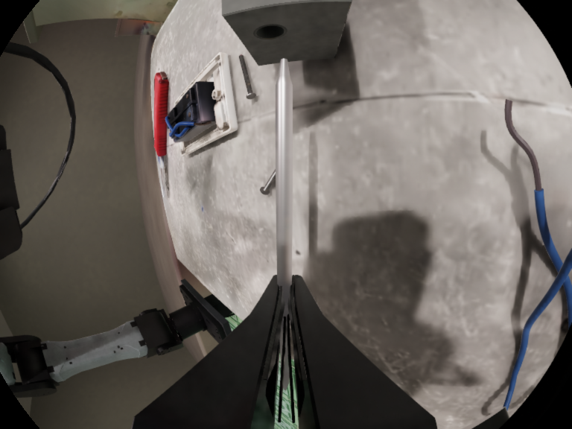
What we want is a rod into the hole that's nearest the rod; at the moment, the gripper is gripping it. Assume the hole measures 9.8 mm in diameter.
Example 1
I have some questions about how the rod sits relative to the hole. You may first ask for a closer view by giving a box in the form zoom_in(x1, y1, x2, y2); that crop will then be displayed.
zoom_in(220, 10, 360, 150)
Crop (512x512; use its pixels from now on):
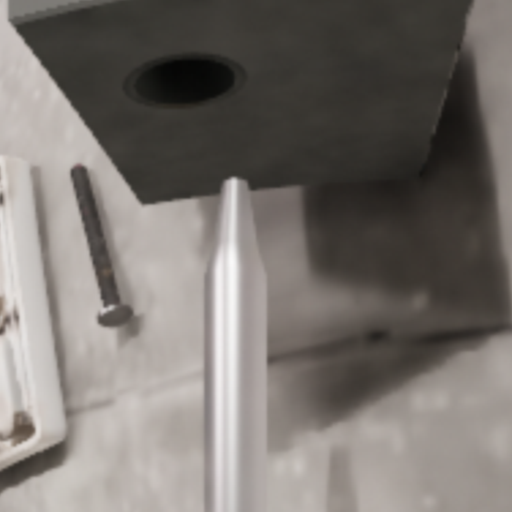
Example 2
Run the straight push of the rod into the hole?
No. Swing the rod's back end 5 degrees right and 2 degrees away from the camera, pivoting on its leading end. Move the rod 4 mm left. Then push it straight in.
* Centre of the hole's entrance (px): (185, 82)
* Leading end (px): (235, 183)
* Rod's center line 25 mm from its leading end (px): (235, 429)
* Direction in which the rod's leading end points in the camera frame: [0.00, -0.97, -0.26]
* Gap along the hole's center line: 12 mm
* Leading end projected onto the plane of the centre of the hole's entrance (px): (223, 79)
